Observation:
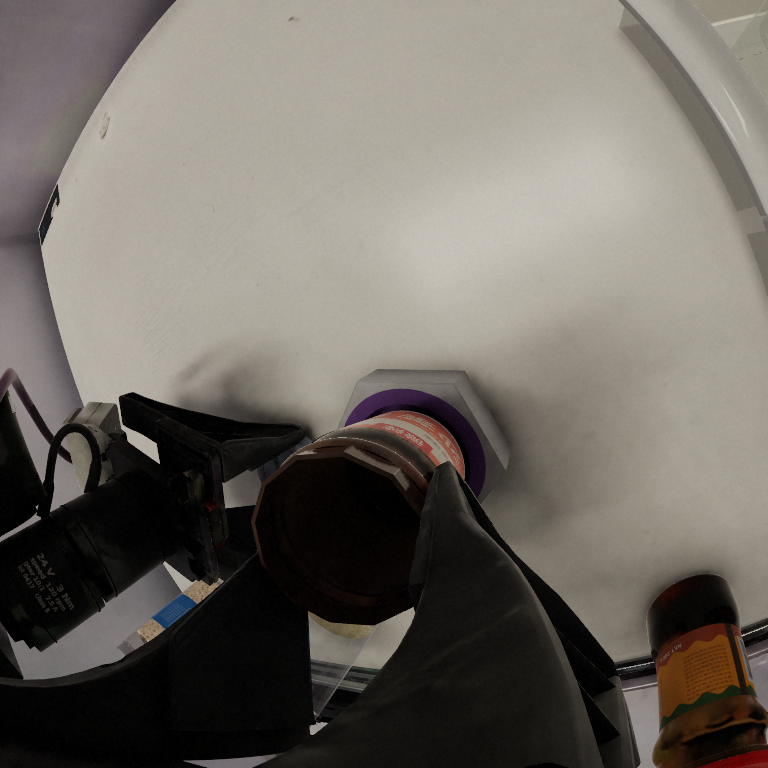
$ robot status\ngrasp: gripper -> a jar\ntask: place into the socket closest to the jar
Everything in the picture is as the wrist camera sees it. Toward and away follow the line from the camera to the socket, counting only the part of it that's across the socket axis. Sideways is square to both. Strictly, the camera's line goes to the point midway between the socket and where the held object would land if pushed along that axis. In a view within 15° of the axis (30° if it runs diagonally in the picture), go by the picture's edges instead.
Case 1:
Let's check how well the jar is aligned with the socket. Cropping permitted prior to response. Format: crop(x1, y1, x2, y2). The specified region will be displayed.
crop(220, 290, 600, 670)
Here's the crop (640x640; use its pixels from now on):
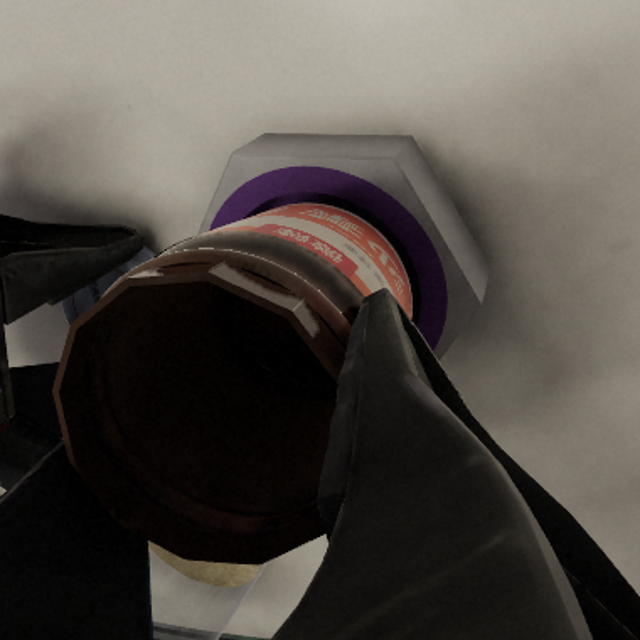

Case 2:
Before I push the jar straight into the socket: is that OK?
Not yet. Tilt the jar's back end 18 degrees further from the camera, pivoting on its leading end. Then guide it straight in.

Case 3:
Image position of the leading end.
(311, 302)

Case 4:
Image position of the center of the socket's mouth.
(318, 290)

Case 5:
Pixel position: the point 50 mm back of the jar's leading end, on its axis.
(267, 351)

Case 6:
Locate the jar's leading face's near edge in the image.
(369, 227)

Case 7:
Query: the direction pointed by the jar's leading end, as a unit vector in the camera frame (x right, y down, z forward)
[0.25, -0.01, 0.97]

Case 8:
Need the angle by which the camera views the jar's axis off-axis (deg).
18 degrees

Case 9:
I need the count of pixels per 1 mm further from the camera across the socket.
2.6

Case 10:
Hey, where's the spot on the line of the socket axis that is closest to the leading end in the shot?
(309, 302)

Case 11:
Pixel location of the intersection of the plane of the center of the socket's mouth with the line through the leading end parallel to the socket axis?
(320, 290)

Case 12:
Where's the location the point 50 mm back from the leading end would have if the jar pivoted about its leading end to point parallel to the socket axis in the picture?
(238, 396)
